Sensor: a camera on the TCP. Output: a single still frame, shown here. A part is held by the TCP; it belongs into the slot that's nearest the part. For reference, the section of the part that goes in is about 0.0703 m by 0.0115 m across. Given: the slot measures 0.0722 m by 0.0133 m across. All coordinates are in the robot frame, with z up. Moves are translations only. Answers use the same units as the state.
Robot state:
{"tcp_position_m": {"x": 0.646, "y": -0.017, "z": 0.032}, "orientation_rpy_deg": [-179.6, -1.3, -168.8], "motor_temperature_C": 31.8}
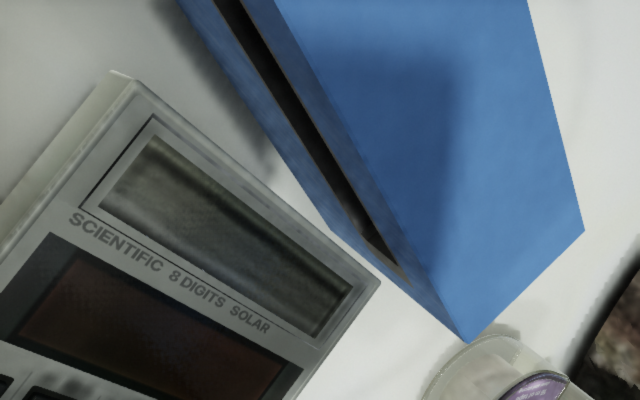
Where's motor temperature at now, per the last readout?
31.8 C
